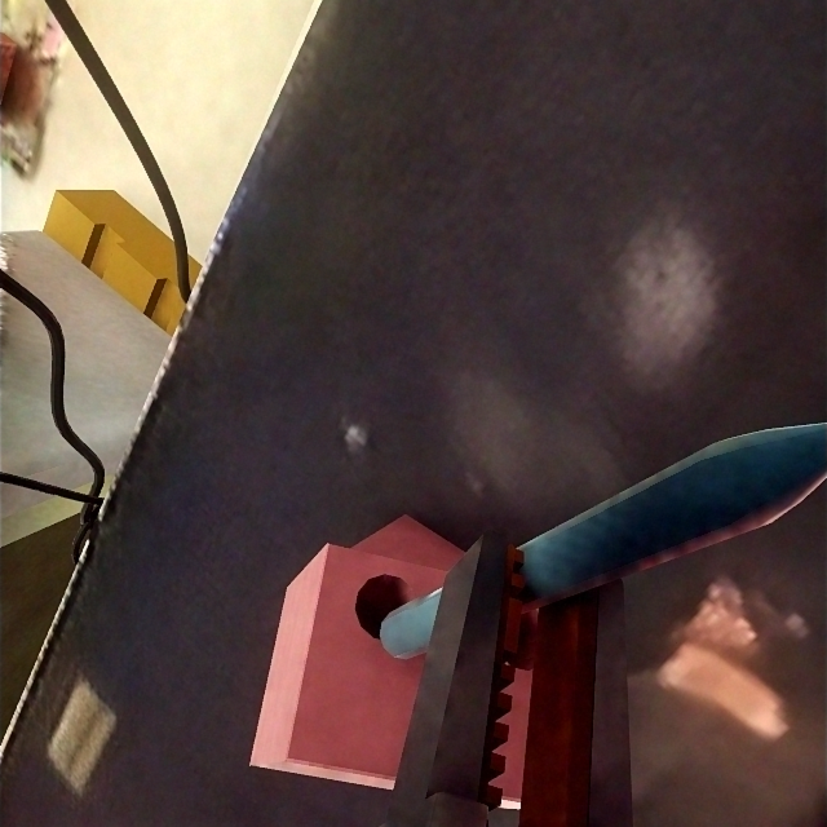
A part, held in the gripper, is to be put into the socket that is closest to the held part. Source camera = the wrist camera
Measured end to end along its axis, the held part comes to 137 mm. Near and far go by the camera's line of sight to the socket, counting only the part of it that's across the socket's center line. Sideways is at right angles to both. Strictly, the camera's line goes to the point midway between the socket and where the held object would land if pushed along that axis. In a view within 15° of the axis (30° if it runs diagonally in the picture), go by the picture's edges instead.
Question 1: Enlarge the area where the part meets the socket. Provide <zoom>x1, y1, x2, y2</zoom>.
<zoom>300, 550, 510, 760</zoom>
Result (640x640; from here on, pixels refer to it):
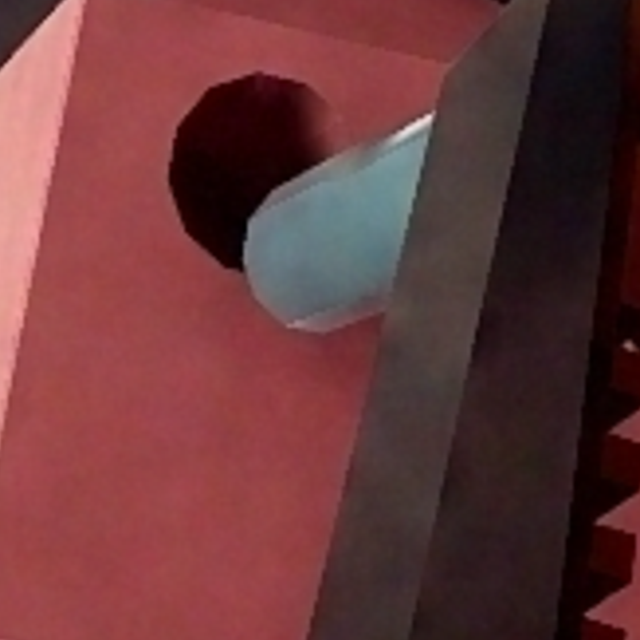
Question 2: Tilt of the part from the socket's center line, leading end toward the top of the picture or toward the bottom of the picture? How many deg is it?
1 deg up
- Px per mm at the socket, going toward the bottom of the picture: 13.2
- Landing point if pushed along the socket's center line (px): [284, 270]
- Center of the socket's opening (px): [266, 173]
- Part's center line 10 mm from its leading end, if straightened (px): [350, 236]
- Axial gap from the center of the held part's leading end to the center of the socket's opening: 7 mm
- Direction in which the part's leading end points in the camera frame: [-0.31, 0.35, 0.88]
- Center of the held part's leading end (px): [309, 257]
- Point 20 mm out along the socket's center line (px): [344, 124]
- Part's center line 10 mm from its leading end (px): [351, 238]
